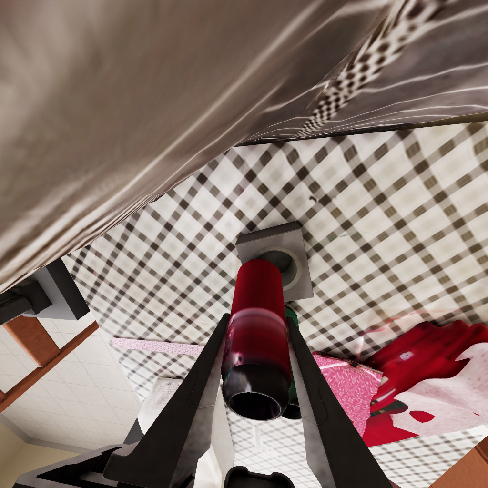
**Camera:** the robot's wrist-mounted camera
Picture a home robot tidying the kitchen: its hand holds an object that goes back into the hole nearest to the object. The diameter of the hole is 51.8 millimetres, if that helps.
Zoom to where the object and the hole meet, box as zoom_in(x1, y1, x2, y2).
zoom_in(140, 180, 420, 460)
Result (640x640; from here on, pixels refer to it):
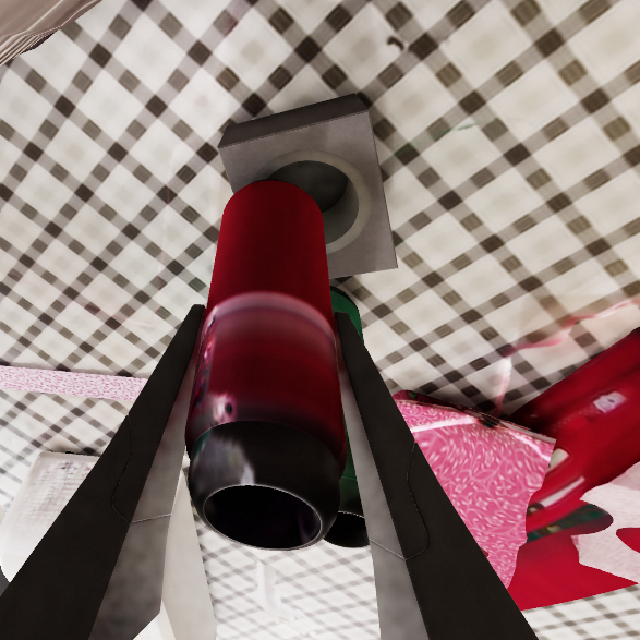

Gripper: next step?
Move the object 18.3 mm right and 3.1 mm to the near side. Then guide it straight in.
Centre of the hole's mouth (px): (307, 206)
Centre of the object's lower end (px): (272, 216)
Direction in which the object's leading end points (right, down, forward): [0.11, -0.37, 0.92]
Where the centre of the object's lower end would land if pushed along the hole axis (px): (272, 212)
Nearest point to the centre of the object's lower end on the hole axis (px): (307, 210)
